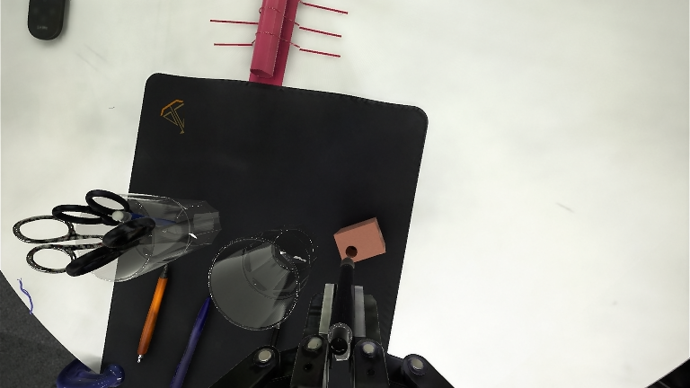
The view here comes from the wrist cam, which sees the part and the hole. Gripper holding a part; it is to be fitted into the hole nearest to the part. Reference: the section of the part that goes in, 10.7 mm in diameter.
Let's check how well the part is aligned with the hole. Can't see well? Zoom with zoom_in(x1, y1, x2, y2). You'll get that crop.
zoom_in(300, 200, 400, 300)
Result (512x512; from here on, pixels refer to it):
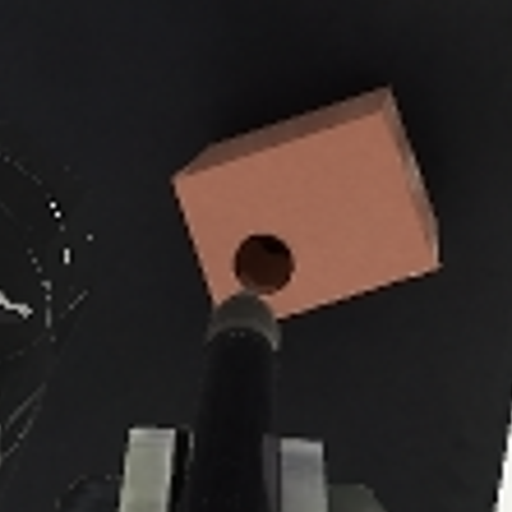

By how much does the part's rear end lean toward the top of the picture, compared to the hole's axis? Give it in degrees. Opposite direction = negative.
-1

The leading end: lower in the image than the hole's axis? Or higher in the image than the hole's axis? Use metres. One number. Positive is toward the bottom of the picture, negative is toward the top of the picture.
-0.004

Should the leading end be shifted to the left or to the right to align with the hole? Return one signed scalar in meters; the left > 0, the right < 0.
0.002

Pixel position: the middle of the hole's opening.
[263, 264]

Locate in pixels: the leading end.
[247, 297]

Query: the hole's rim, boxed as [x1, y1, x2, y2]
[233, 233, 293, 295]

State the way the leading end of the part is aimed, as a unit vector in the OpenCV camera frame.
[0.04, -0.02, 1.00]

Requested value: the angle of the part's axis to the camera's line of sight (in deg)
14

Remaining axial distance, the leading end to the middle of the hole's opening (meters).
Unclear when looking along the axis: roughly 0.023 to 0.053 m. A look from the side would settle it.

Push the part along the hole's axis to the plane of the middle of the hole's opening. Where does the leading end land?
[275, 243]

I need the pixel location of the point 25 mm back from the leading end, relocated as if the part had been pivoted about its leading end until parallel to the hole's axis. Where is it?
[226, 336]

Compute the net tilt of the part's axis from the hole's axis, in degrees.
5
